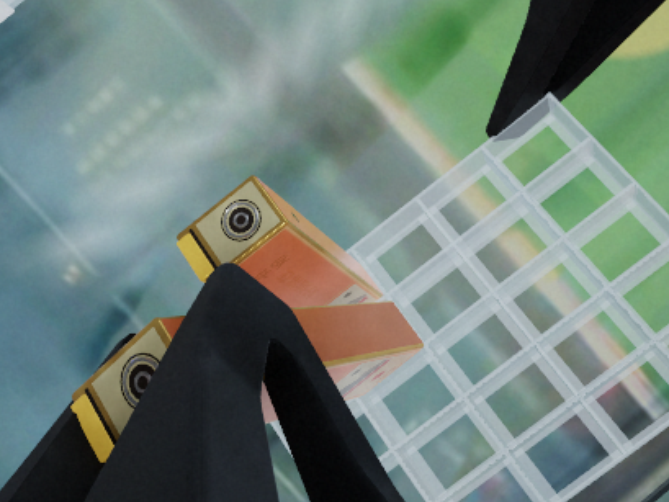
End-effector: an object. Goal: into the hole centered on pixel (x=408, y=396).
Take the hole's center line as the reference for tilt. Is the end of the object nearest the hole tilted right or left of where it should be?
right
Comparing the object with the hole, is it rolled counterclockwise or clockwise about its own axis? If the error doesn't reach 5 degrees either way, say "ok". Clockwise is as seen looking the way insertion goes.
ok
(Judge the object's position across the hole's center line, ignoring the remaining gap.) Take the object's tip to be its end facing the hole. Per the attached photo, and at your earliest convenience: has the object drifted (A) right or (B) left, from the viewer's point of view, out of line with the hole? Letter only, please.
B
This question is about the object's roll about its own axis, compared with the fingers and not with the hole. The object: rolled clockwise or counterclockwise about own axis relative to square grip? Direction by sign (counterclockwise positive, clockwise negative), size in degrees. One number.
6
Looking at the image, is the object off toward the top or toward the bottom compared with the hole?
It's off toward the top of the image.
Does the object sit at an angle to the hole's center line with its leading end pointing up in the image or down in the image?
up
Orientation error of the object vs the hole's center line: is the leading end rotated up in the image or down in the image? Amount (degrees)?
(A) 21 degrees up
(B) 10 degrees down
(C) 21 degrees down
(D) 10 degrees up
D
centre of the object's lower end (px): (377, 348)
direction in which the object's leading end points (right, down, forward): [0.50, 0.11, 0.86]
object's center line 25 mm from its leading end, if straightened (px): (346, 331)
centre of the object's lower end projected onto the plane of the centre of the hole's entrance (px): (401, 361)
